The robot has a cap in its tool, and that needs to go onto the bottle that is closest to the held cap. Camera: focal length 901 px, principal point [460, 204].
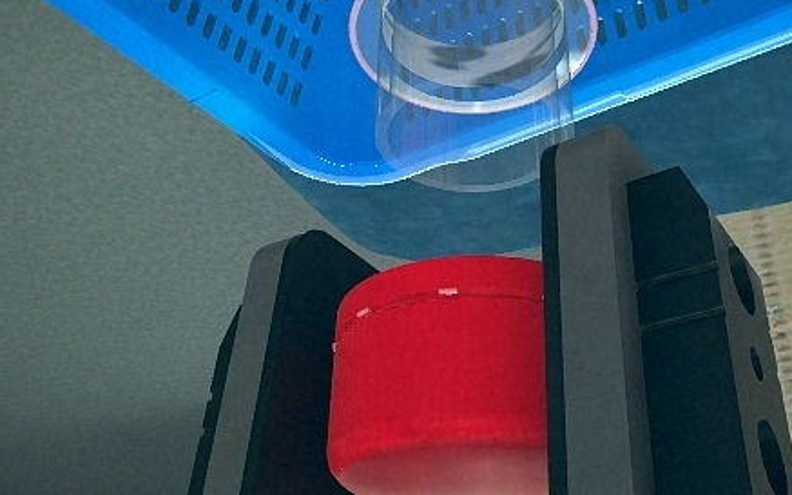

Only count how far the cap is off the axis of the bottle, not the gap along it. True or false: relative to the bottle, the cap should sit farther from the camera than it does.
True
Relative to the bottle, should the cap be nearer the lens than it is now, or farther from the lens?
Farther
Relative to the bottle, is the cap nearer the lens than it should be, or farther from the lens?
Nearer
